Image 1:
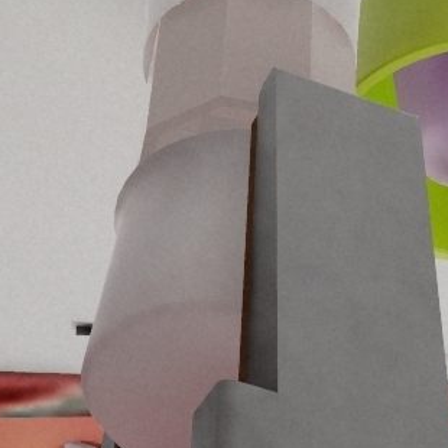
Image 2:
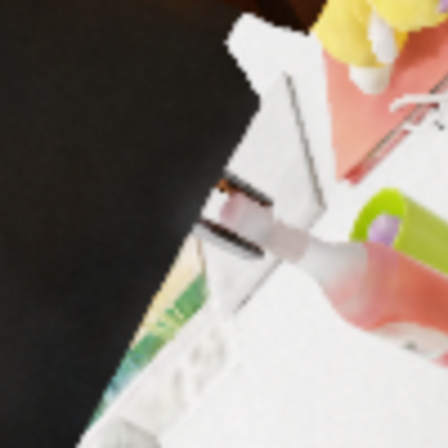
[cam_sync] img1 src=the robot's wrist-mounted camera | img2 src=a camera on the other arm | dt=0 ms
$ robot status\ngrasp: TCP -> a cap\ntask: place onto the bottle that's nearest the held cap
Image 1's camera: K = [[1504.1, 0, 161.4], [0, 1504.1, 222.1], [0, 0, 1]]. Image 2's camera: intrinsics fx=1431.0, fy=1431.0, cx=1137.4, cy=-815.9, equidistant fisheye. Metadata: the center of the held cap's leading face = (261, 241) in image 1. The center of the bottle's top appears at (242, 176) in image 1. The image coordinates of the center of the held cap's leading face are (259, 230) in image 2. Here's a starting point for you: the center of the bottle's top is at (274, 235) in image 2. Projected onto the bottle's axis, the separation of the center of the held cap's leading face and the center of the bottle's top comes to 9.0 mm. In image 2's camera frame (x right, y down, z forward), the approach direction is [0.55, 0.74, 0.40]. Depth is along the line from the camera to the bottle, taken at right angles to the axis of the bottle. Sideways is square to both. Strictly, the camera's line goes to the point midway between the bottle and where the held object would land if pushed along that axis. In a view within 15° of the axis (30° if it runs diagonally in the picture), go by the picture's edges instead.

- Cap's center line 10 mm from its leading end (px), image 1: (248, 312)
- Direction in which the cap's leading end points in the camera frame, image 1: [0.17, -0.71, 0.68]
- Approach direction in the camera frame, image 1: [0.08, -0.75, 0.66]
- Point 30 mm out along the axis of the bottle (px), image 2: (233, 212)
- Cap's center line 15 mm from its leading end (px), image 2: (240, 218)
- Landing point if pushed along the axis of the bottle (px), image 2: (272, 236)
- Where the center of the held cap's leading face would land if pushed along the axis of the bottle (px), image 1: (265, 178)
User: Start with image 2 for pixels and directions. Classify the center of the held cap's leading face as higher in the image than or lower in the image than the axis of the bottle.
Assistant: Lower
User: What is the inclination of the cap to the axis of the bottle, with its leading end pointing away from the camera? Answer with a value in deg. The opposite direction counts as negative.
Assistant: 5.3
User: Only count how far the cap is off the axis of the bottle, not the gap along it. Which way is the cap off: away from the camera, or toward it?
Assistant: away
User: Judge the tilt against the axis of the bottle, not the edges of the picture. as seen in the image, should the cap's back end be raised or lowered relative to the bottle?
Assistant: it should be lowered.
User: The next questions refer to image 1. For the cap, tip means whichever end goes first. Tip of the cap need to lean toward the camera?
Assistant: Yes
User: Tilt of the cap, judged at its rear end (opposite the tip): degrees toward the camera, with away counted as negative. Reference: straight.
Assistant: 2.5°
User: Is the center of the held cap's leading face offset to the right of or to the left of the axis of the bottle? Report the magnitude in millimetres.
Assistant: 3 mm right
